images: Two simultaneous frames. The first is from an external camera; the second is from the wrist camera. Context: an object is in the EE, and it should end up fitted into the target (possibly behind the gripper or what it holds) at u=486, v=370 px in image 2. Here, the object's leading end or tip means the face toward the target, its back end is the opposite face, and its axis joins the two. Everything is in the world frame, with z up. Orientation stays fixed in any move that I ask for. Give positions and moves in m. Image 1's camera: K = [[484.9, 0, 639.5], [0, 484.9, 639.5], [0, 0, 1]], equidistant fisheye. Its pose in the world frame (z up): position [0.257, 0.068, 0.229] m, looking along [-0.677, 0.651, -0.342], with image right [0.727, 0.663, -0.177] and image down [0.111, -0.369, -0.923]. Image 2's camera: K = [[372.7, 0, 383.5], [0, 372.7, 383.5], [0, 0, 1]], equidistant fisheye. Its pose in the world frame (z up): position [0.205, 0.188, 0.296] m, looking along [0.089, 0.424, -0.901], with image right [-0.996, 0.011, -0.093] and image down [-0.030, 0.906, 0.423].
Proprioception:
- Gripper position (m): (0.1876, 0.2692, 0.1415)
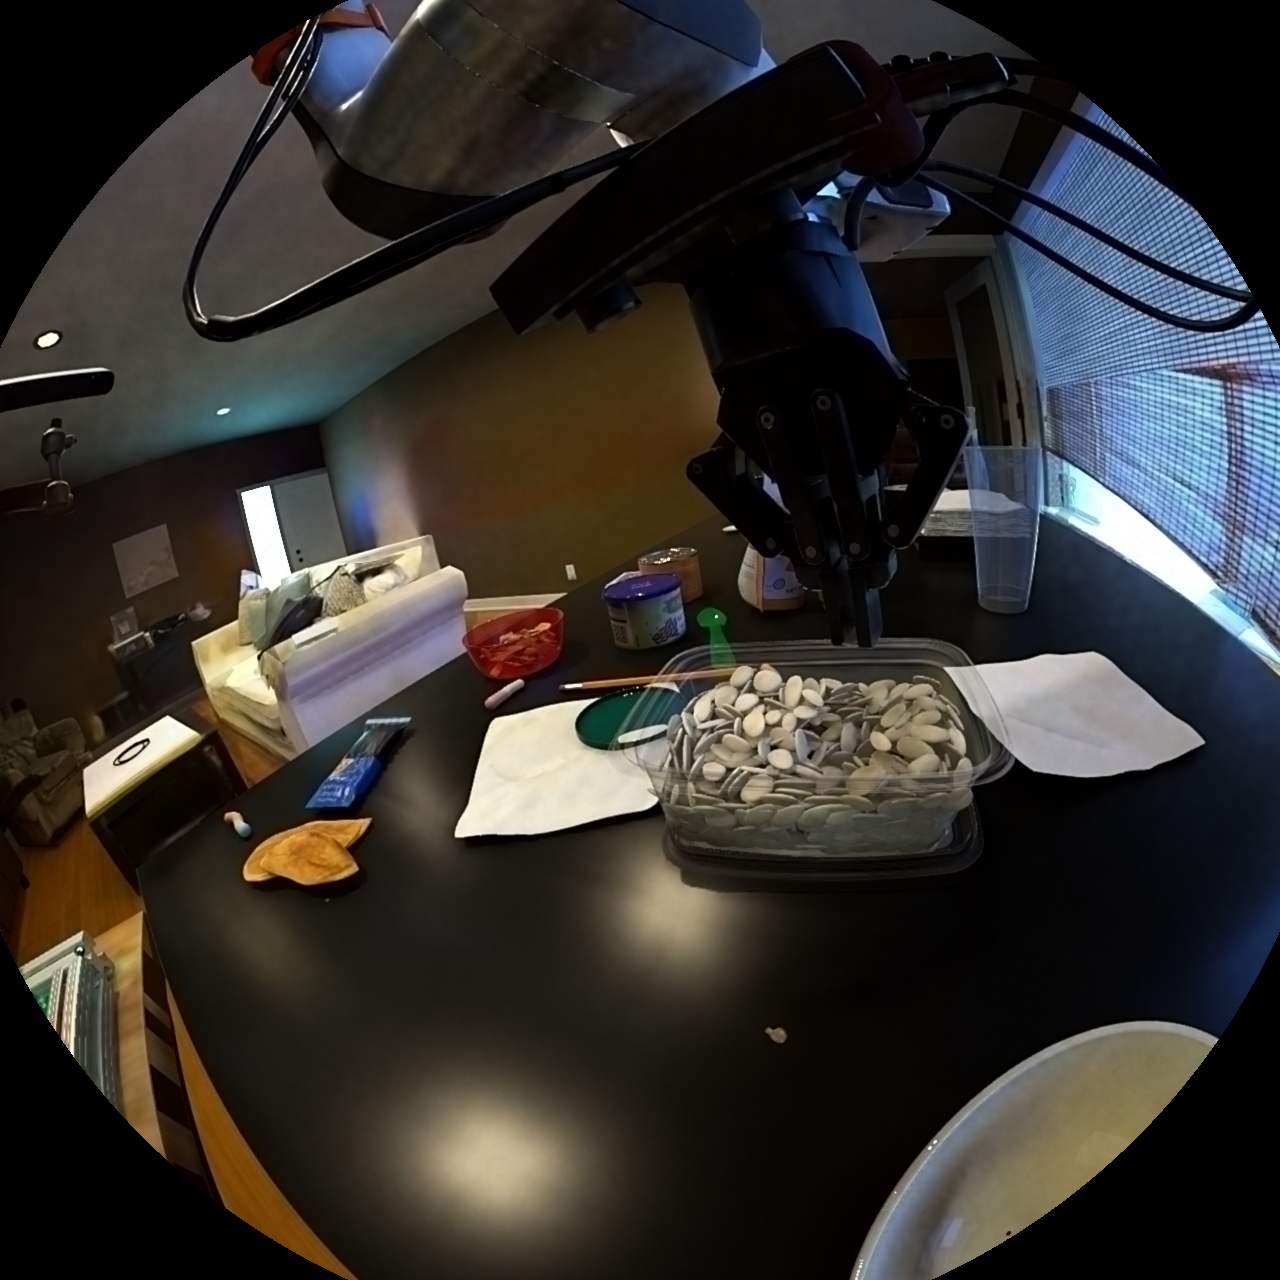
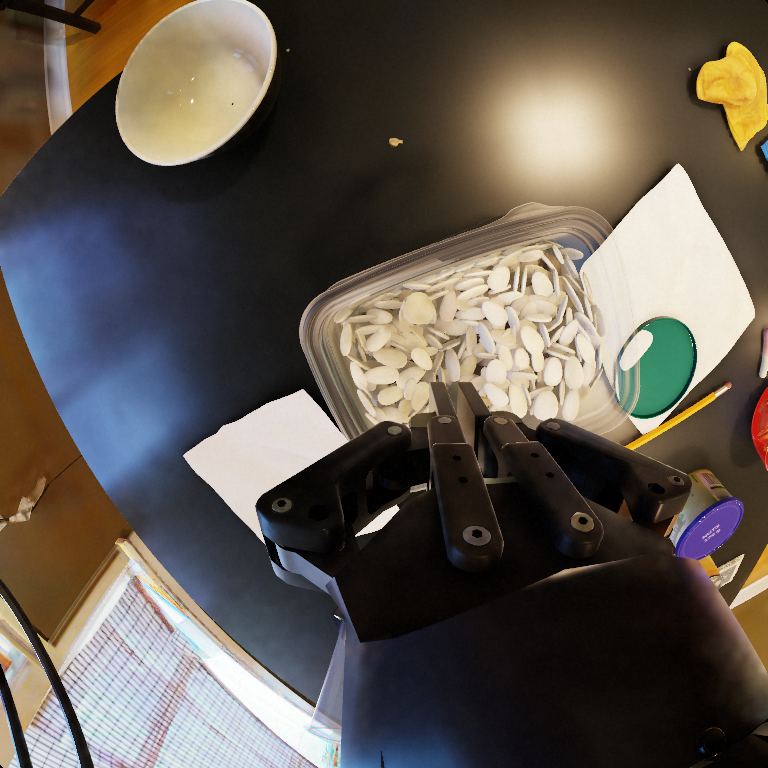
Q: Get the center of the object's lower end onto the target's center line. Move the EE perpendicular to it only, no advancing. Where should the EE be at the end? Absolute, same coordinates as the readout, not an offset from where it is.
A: (0.1670, 0.2666, 0.1415)
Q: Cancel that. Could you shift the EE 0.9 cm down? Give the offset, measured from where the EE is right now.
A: (0.0000, 0.0000, -0.0090)
